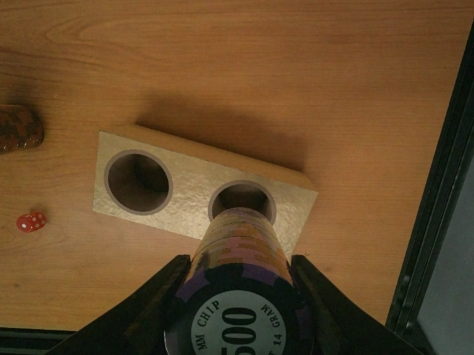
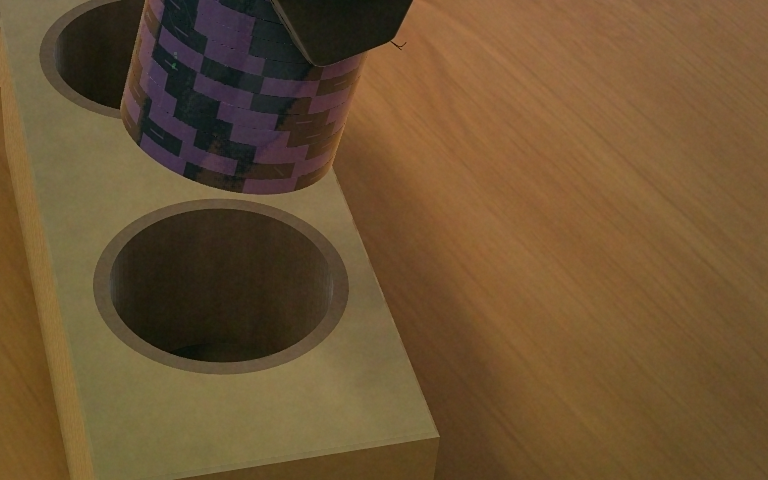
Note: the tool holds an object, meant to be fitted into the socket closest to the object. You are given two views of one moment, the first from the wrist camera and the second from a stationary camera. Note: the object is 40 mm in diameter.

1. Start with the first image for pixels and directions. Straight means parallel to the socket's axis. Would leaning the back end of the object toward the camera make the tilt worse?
Yes
